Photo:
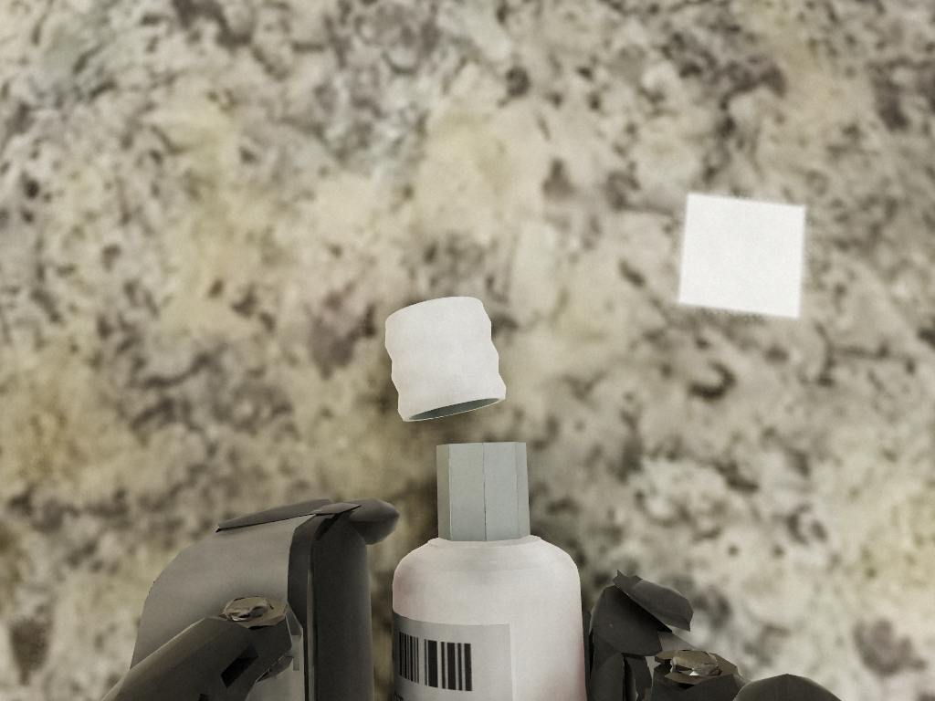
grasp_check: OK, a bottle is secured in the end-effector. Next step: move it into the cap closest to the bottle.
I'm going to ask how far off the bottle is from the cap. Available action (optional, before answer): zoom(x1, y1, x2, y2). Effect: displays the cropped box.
zoom(260, 191, 770, 701)
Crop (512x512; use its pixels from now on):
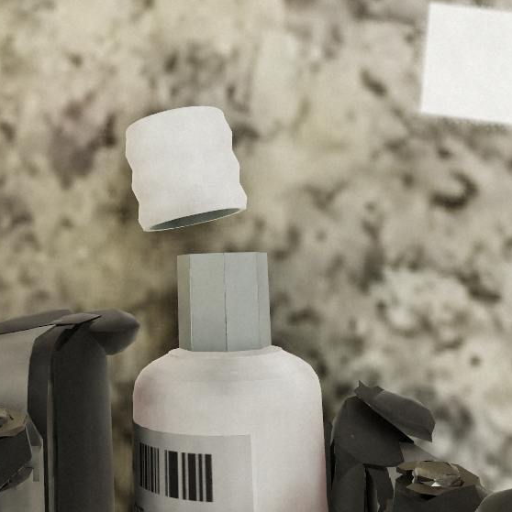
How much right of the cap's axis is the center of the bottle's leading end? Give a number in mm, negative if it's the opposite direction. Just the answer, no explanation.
3
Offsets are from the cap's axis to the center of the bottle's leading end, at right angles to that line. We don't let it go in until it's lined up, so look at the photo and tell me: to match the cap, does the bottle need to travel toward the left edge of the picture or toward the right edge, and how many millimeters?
Toward the left edge, 3 mm
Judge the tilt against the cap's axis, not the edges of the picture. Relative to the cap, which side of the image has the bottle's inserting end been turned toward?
Right
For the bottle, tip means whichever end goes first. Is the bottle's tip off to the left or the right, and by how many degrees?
The right, 10.4°
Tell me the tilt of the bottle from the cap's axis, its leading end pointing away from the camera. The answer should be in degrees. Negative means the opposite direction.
-0.6
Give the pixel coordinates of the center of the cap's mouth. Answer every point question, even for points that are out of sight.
x=195, y=219
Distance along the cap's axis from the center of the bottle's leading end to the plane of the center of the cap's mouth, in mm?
8 mm
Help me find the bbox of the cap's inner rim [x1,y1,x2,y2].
[149, 208, 240, 229]
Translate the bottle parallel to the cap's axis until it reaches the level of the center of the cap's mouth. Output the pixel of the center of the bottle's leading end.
x=213, y=213
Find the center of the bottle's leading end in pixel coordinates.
x=222, y=254
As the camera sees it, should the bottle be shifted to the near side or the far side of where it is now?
the far side
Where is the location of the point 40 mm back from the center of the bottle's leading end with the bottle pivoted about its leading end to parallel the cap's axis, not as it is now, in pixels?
x=273, y=488
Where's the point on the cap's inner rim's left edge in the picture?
x=148, y=229
